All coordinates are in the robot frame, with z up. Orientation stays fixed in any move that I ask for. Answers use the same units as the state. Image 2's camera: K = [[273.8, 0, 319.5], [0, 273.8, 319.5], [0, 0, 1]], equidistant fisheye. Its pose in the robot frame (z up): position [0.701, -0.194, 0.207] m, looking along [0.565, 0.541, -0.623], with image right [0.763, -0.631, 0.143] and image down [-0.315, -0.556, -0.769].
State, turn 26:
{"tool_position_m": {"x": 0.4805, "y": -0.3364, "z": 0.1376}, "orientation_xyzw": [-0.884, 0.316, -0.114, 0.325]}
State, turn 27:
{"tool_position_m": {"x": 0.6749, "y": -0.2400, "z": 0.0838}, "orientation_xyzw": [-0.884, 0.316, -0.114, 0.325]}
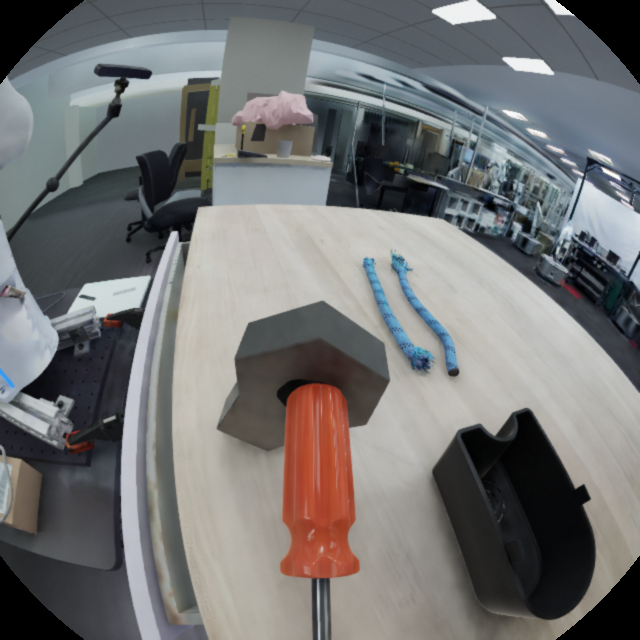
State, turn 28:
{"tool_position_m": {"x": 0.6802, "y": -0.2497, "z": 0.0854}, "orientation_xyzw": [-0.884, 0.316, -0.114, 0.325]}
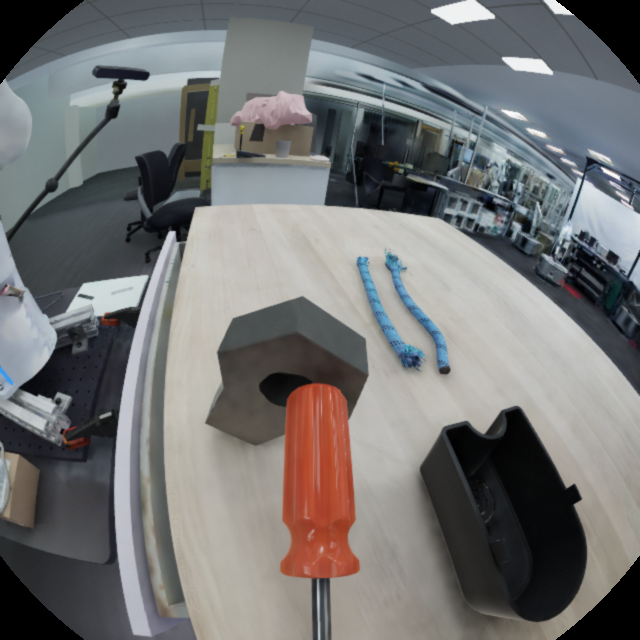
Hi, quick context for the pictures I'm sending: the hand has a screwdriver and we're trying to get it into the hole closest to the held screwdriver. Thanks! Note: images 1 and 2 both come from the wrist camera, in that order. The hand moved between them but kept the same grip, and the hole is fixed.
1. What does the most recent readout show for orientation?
[-0.884, 0.316, -0.114, 0.325]
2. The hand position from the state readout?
{"x": 0.6802, "y": -0.2497, "z": 0.0854}
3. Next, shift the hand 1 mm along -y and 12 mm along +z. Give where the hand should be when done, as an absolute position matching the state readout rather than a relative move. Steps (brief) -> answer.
Now at {"x": 0.6802, "y": -0.2497, "z": 0.0854}
Move by {"x": 0.0000, "y": -0.0010, "z": 0.0120}
x: 0.6802 + 0.0000 = 0.6802
y: -0.2497 - 0.0010 = -0.2507
z: 0.0854 + 0.0120 = 0.0974
Answer: {"x": 0.6802, "y": -0.2507, "z": 0.0974}
